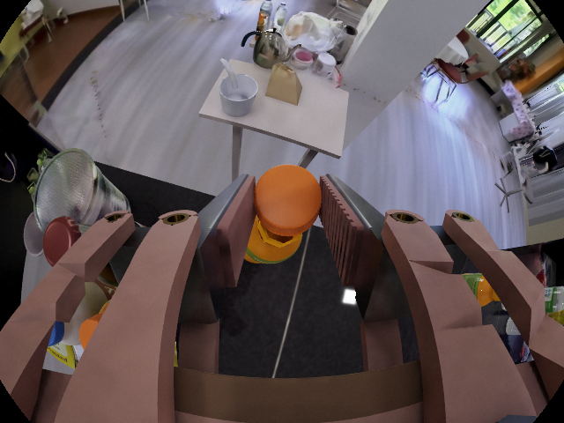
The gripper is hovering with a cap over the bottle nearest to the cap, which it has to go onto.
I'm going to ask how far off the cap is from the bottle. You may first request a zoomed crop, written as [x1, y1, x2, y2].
[230, 160, 350, 280]
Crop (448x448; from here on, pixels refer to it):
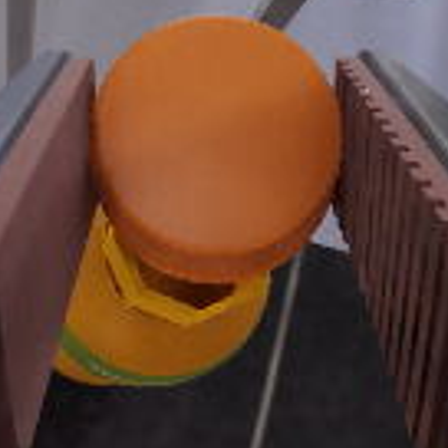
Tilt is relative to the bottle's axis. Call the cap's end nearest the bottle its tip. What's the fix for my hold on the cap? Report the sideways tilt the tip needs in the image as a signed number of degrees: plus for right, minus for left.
-13.0°
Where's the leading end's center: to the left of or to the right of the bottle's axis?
Left
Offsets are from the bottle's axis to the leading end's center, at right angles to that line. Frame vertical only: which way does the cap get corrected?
Toward the bottom
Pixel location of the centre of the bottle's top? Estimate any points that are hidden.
[199, 233]
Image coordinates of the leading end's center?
[215, 165]
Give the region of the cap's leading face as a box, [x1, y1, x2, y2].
[97, 54, 333, 284]
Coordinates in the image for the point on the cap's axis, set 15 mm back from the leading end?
[216, 134]
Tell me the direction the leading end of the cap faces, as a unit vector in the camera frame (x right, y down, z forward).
[0.02, 0.22, 0.98]
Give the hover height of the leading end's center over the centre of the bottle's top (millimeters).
18 mm
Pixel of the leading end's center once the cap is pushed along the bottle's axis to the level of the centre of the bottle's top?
[188, 193]
